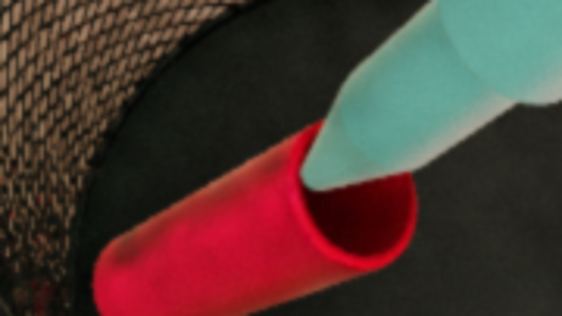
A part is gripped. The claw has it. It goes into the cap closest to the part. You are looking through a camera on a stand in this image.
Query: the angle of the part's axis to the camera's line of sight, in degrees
38
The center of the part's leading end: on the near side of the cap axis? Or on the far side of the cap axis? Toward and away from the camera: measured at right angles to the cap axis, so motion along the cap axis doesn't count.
Near side
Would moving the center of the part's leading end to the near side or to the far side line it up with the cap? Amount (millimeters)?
7.4 mm to the far side
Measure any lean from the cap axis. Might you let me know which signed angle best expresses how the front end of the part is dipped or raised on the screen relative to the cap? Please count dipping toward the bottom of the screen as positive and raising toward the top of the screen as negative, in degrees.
+8°
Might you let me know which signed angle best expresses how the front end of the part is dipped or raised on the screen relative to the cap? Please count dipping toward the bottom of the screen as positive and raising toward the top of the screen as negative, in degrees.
+8°
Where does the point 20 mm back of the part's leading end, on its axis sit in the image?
(419,94)
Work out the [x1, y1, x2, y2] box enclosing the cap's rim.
[301, 126, 409, 257]
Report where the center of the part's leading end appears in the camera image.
(313,177)
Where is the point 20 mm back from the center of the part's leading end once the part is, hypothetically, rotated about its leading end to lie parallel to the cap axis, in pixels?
(437,117)
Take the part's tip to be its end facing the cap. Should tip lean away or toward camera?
toward
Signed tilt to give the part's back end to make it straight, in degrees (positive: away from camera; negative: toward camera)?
+2°
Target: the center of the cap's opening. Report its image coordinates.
(356,191)
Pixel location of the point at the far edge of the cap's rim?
(402,169)
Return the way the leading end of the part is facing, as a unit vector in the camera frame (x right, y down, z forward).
[-0.54, 0.45, 0.71]
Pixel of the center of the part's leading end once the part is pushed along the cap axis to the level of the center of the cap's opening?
(293,187)
